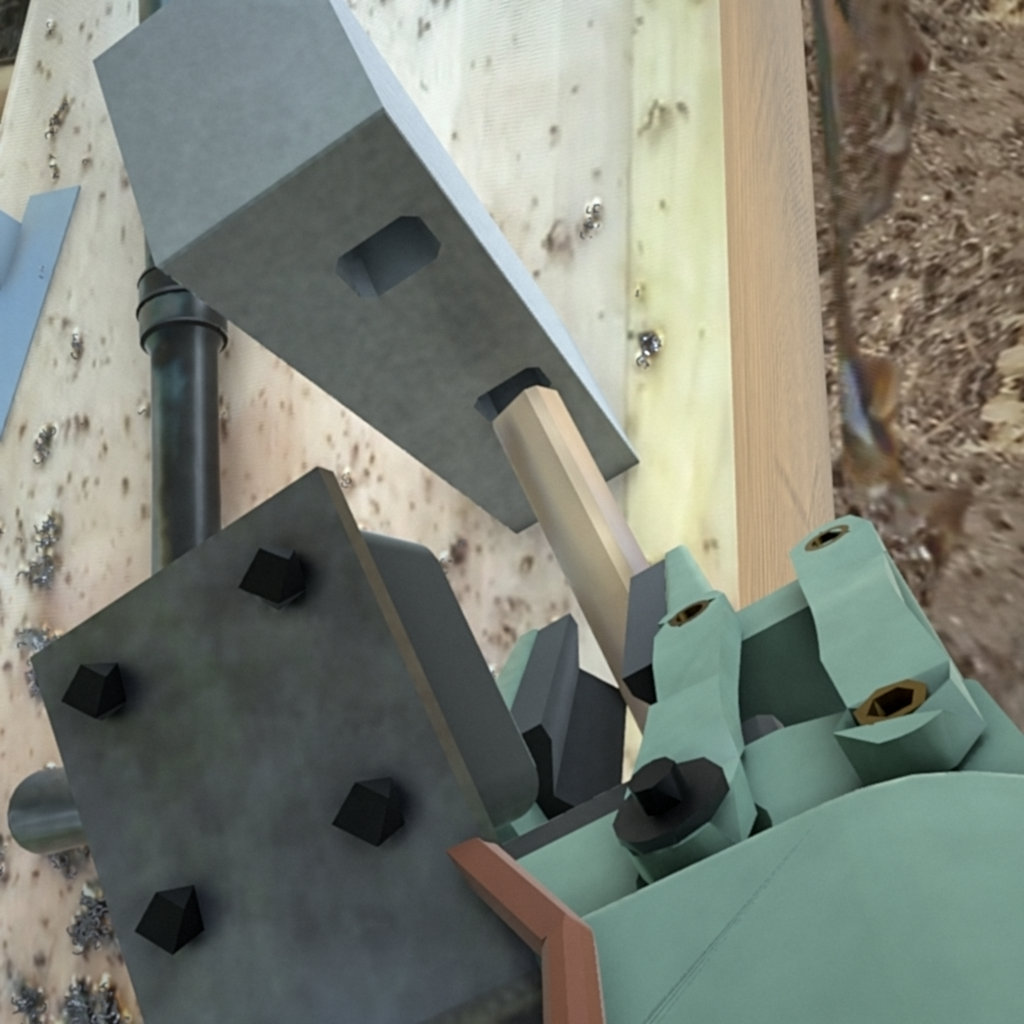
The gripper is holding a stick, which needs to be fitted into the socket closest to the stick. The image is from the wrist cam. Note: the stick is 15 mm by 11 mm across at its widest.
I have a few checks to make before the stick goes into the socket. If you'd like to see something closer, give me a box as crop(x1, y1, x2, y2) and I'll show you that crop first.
crop(330, 230, 730, 630)
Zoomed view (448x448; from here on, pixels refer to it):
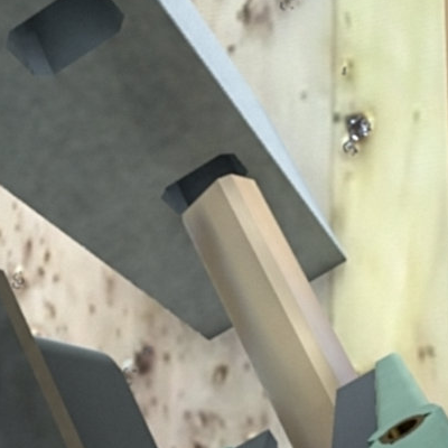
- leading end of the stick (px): [218, 201]
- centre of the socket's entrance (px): [205, 184]
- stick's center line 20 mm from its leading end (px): [259, 281]
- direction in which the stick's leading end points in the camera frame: [-0.39, -0.82, 0.42]
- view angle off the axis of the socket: 58 degrees
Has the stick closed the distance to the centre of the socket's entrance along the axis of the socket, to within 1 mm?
no
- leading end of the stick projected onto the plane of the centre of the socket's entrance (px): [204, 173]
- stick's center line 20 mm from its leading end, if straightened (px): [258, 281]
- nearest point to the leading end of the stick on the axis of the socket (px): [218, 211]
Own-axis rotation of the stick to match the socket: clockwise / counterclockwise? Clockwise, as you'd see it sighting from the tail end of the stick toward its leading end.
clockwise
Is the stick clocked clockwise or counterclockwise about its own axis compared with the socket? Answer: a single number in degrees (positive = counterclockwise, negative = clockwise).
+23
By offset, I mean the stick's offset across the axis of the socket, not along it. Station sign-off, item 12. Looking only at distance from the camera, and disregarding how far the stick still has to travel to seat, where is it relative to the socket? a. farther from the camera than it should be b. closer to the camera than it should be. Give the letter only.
b
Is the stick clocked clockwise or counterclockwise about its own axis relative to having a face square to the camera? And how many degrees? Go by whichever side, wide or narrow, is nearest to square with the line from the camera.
32 degrees counterclockwise
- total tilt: 0 degrees
